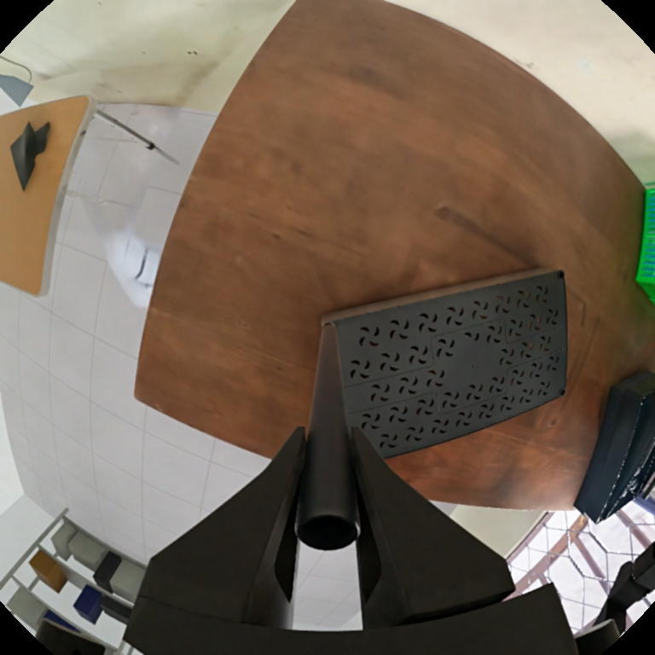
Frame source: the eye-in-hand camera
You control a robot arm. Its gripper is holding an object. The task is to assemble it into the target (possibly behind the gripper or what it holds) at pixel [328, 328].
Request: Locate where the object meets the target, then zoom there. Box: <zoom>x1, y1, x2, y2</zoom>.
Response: <zoom>280, 270, 380, 370</zoom>
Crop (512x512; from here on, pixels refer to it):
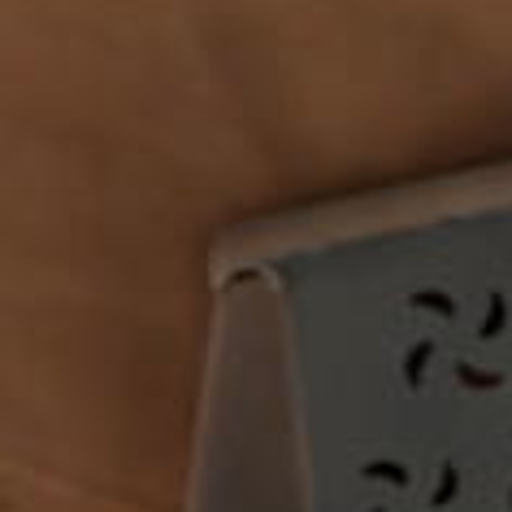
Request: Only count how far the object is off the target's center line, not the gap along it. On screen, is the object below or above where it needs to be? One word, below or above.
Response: above
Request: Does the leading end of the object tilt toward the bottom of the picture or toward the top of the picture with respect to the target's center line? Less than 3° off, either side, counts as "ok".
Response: ok
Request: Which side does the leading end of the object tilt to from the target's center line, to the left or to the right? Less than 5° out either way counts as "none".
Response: none
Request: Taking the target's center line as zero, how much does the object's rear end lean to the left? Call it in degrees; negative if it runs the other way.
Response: 1
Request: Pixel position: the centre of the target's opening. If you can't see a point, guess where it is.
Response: (247, 296)
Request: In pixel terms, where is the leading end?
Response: (251, 305)
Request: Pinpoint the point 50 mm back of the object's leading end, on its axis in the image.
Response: (251, 353)
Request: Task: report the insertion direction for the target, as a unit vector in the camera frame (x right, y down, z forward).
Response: [-0.02, -0.18, 0.98]
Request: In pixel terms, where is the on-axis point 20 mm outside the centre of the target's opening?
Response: (249, 312)
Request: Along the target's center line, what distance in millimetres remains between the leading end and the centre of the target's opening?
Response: Can't tell exactly from nearly end-on: probably 15 to 52 mm. A side view would help.
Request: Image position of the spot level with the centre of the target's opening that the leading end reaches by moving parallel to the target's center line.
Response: (248, 279)
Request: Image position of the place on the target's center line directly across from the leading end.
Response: (250, 324)
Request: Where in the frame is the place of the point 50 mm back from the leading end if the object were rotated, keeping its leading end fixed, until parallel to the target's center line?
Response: (257, 356)
